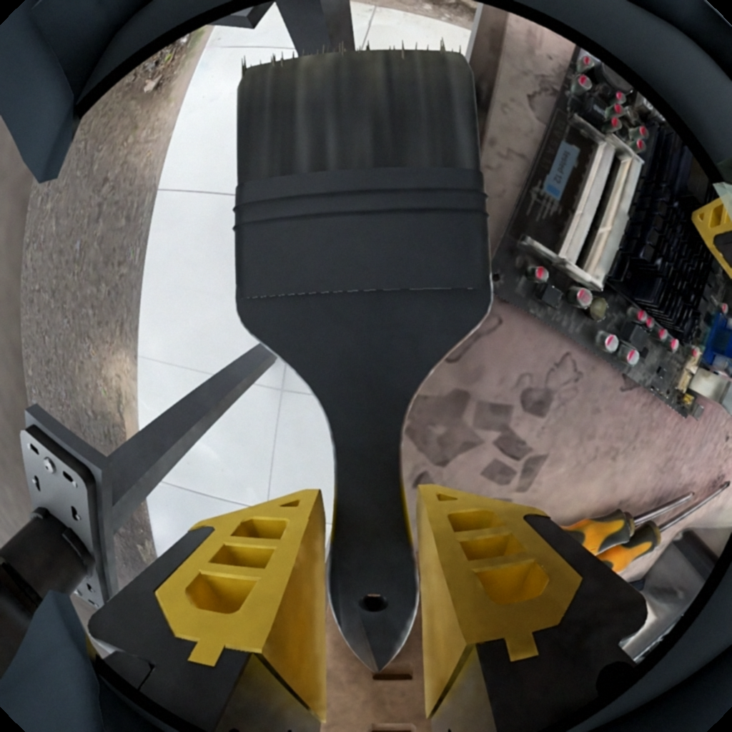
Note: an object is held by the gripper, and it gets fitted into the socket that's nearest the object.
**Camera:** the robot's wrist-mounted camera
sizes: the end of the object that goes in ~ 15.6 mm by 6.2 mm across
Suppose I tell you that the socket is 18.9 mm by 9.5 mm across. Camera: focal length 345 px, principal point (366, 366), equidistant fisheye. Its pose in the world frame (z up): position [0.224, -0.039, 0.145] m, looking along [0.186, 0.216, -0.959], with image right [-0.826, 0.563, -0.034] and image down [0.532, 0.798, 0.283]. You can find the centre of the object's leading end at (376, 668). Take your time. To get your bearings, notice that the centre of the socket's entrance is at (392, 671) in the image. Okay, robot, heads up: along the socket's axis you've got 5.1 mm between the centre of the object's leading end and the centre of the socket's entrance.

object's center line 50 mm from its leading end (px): (373, 599)
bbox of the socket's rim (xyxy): [370, 662, 414, 680]
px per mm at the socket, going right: 2.3
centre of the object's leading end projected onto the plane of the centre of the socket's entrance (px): (377, 673)
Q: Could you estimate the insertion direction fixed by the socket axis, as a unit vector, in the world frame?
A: [0.53, 0.85, 0.00]
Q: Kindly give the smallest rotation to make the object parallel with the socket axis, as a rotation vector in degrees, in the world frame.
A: [-6, 4, 0]
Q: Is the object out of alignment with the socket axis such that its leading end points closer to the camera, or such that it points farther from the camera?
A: closer
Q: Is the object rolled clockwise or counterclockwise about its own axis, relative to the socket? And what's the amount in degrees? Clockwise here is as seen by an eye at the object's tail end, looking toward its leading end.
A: counterclockwise, 1°
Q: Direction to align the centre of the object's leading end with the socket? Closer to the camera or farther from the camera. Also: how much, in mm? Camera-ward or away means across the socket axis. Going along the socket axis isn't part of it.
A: farther, 0.8 mm
